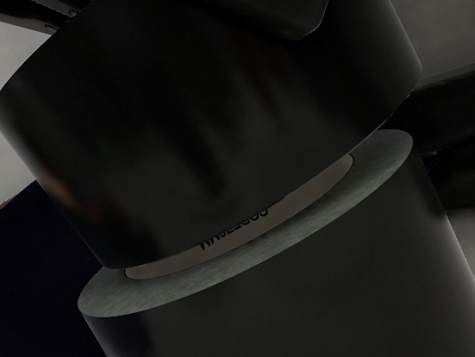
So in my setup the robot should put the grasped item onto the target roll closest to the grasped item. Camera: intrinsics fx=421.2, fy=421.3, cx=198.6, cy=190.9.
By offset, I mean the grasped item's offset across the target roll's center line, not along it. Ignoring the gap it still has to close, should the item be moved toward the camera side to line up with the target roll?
Yes

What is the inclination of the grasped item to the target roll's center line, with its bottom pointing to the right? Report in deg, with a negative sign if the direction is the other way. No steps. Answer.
5

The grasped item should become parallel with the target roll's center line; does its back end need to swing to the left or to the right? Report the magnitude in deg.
5° right

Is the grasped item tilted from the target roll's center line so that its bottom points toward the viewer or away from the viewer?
away

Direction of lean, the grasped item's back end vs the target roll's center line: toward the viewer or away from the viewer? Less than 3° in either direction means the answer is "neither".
toward

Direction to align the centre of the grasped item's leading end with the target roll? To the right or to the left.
left
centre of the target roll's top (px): [233, 209]
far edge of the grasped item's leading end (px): [228, 138]
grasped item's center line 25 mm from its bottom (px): [203, 92]
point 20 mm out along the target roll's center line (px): [204, 153]
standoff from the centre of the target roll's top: 12.1 mm
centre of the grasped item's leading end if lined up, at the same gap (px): [216, 175]
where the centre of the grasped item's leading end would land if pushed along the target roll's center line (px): [260, 189]
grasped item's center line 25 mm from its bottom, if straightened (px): [209, 89]
